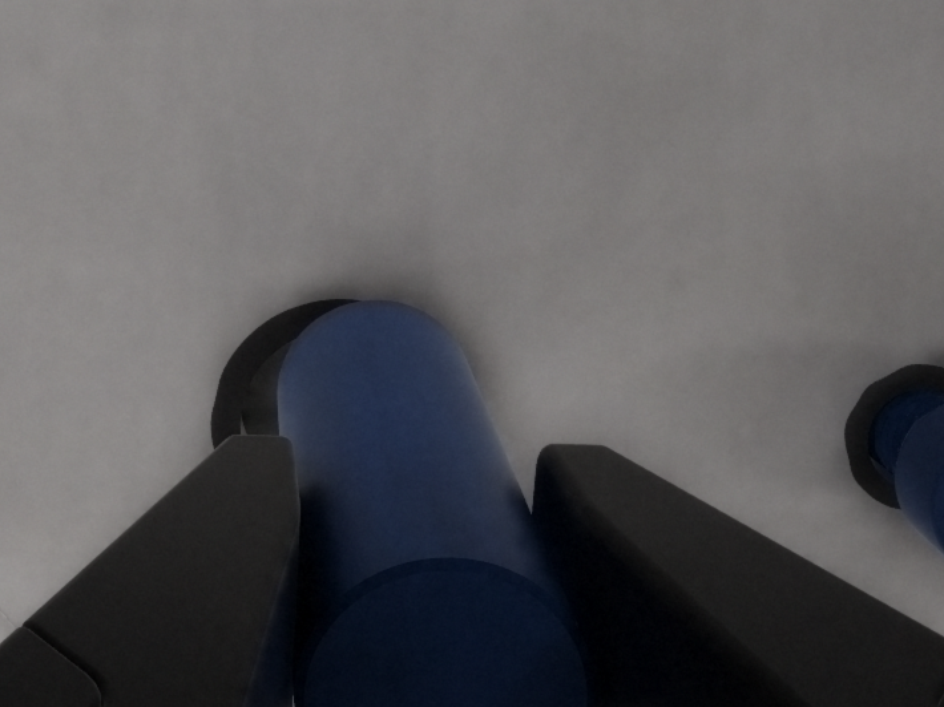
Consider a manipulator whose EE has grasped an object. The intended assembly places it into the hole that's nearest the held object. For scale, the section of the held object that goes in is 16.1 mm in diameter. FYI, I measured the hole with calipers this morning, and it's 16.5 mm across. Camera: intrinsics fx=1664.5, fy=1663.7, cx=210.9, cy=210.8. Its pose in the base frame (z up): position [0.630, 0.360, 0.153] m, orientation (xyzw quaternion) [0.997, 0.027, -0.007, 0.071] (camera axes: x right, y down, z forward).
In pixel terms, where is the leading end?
(374, 391)

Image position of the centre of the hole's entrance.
(338, 424)

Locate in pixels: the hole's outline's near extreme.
(313, 331)

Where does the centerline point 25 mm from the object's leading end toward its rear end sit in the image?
(404, 510)

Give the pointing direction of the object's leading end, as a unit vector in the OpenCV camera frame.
[0.01, -0.22, 0.98]

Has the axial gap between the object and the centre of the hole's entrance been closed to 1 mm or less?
No

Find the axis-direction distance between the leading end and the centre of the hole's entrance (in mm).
4

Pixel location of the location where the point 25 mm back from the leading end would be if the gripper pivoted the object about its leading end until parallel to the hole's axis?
(402, 482)

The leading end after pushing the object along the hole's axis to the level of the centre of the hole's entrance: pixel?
(370, 379)

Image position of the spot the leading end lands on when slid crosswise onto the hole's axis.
(340, 437)

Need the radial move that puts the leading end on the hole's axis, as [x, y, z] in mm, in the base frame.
[-2.5, -4.1, 0.0]

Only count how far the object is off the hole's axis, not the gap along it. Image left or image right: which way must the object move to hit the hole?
Image left

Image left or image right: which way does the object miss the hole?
Image right

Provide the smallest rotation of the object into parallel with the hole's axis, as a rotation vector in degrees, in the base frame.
[-5, -1, 0]

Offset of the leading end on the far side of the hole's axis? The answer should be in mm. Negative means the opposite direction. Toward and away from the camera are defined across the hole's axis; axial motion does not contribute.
-3

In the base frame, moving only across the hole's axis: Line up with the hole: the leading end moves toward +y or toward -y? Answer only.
-y

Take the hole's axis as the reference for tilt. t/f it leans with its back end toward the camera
false

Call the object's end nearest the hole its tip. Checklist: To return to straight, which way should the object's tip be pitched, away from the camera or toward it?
The tip should be pitched 5° away from the camera.

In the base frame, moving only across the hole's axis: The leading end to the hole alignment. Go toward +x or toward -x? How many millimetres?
2 mm -x
